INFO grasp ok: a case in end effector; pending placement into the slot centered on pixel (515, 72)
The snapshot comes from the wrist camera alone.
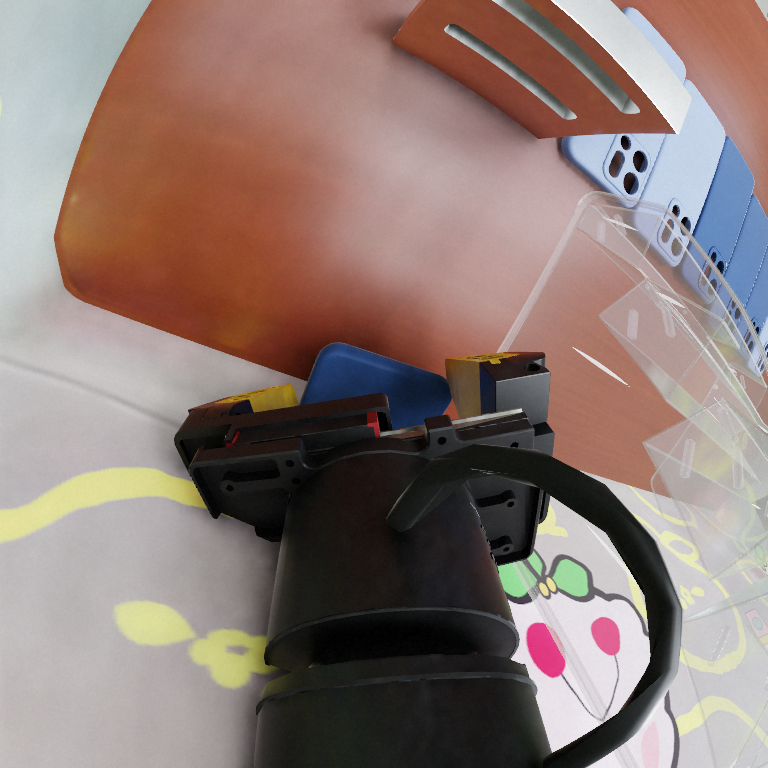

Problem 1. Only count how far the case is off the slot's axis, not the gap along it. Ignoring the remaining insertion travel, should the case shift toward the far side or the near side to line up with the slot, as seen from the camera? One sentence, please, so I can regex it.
It should shift toward the near side.

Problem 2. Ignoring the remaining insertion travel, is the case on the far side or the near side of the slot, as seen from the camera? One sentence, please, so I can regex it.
It is on the far side.

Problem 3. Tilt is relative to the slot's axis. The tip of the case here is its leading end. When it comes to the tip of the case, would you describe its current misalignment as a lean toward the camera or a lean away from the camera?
Toward

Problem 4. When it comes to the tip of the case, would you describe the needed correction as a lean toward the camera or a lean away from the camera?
Away

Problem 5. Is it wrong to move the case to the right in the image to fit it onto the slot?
Yes

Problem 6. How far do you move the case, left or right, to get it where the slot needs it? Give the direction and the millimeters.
14.0 mm left

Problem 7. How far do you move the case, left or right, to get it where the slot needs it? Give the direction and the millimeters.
14.0 mm left
